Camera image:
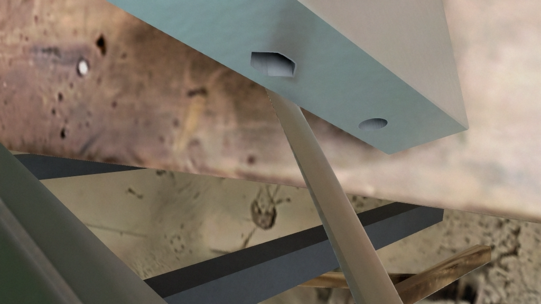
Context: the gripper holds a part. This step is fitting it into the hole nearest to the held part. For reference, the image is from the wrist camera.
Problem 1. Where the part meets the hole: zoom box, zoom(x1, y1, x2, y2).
zoom(120, 0, 390, 270)
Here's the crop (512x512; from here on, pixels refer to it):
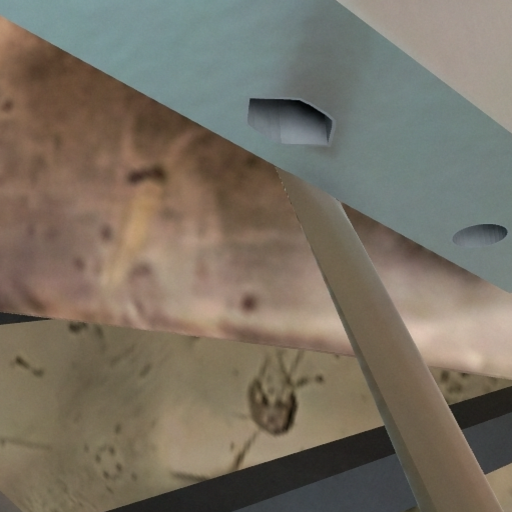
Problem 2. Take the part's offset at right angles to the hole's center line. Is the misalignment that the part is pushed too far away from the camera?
Yes
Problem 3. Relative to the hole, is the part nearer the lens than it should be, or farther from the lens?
Farther
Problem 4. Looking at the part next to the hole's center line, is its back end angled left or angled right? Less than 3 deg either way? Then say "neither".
right
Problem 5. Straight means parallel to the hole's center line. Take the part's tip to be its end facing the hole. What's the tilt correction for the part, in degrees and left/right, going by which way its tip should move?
15° right
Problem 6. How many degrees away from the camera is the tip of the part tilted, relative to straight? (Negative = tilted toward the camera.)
16°
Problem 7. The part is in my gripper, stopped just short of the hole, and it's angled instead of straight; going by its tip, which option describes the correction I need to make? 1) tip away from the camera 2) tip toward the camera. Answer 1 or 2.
2
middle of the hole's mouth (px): (290, 122)
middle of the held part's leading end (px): (308, 184)
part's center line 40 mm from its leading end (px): (425, 433)
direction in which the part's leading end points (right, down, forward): [-0.31, -0.74, 0.60]
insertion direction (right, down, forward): [-0.07, -0.92, 0.38]
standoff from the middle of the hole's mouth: 4 mm
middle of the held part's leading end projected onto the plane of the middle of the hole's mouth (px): (305, 159)
